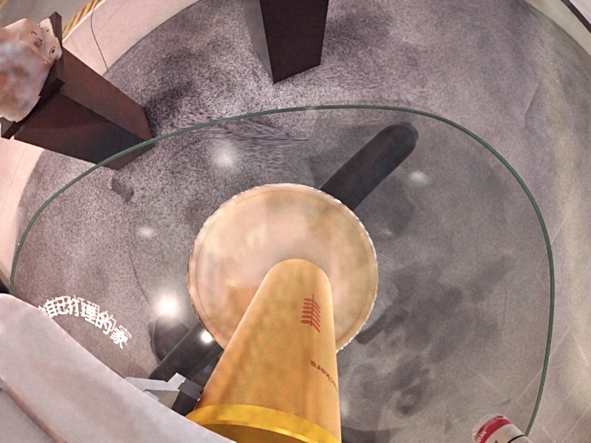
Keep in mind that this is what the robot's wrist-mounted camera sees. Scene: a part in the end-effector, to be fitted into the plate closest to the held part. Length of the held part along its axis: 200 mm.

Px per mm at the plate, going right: 1.0
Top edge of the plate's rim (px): [281, 185]
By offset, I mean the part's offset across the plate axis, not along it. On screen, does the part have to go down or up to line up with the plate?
Up
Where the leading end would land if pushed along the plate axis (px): [296, 289]
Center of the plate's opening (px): [281, 282]
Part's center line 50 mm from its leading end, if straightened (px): [296, 304]
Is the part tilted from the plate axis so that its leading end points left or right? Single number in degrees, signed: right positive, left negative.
+4
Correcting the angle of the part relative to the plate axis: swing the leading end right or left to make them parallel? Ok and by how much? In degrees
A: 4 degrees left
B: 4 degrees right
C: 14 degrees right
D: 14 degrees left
A
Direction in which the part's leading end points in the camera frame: [0.08, -0.15, 0.98]
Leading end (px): [296, 290]
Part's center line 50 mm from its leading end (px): [291, 313]
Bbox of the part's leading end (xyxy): [263, 257, 330, 320]
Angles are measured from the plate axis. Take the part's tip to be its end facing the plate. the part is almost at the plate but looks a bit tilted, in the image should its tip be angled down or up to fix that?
its tip should be angled down.
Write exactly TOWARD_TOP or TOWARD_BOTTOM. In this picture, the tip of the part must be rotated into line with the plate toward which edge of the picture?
TOWARD_BOTTOM
